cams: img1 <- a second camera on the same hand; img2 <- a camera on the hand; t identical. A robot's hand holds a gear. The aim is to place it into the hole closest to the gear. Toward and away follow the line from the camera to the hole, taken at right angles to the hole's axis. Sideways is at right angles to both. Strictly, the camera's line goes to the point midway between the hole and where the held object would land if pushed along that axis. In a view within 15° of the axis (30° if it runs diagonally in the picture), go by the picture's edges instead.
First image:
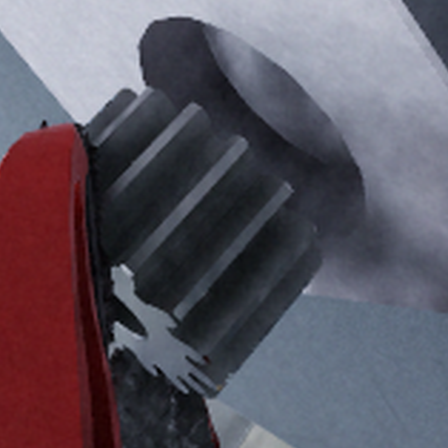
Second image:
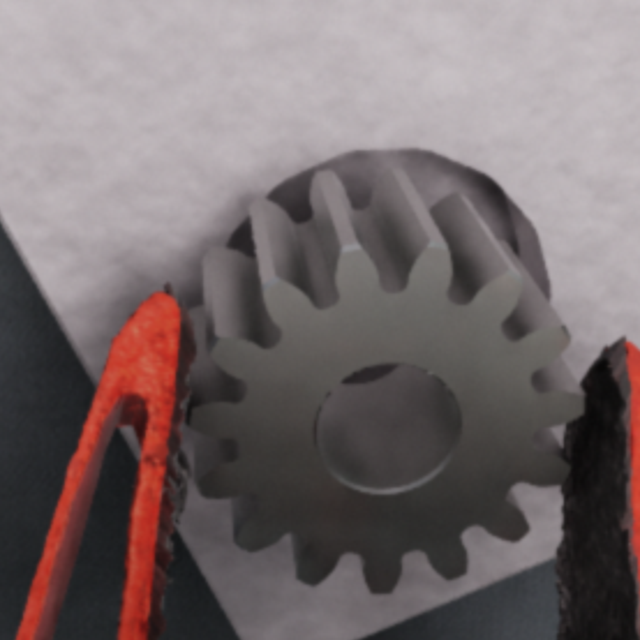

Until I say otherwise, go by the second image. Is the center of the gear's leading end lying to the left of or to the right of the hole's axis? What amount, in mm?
3.7 mm left
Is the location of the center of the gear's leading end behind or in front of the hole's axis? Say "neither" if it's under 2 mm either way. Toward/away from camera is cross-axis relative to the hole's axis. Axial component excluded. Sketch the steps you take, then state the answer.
The second image: leading end at [355, 328], hole at [380, 314]
The first image: leading end at [214, 186], hole at [246, 134]
Let g be the gap along the axis, d the offset away from the second image's camera, and s the offset to the right in the second image
s ≈ -3.7 mm
In the second image it looks 0.4 mm out along the axis: 0.44 g + 0.9 d + 0.02 s = 0.4
In the first image it looks 9.4 mm out along the axis: 0.9 g - 0.4 d - 0.16 s = 9.4
Solving: g = 8.2 mm, d = -3.5 mm
Final answer: in front
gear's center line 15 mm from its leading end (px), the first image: [153, 254]
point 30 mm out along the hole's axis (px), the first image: [118, 269]
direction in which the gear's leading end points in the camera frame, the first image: [0.64, -0.70, 0.32]
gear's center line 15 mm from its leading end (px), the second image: [373, 384]
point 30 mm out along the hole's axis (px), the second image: [428, 424]
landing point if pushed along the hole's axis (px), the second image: [345, 302]
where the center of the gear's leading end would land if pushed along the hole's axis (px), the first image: [247, 152]
